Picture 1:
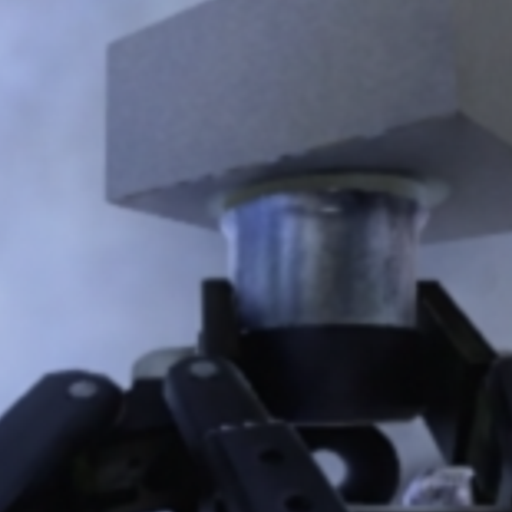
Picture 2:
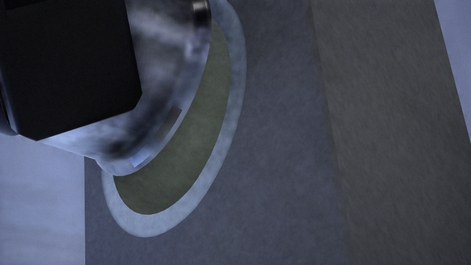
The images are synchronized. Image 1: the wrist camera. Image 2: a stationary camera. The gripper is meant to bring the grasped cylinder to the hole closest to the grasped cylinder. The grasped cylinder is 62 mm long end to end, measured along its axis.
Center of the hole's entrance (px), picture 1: [322, 202]
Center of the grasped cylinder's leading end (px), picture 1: [321, 220]
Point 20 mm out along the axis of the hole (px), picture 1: [326, 293]
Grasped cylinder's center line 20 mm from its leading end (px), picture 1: [323, 315]
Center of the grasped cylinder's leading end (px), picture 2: [148, 76]
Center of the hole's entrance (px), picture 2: [164, 111]
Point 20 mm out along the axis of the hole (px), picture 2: [76, 88]
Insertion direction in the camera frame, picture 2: [0.79, 0.21, 0.58]
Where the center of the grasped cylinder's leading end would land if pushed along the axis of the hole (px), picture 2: [171, 82]
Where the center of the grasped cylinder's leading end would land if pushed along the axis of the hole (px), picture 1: [320, 195]

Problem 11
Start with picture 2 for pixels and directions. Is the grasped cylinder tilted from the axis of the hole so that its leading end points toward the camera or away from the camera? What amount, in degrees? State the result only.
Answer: 1.5 deg toward

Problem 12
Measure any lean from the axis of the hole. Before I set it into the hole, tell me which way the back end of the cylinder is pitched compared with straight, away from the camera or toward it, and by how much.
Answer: Away from the camera by 1.5°

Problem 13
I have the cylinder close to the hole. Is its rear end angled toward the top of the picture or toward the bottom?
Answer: Top

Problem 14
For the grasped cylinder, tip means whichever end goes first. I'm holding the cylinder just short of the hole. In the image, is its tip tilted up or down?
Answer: Down

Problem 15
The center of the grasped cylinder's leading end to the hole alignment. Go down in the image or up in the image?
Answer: Down

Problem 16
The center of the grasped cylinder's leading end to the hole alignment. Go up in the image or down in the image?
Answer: Down

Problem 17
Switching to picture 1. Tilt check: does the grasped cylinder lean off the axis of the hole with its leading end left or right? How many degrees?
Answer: 1.3 deg right
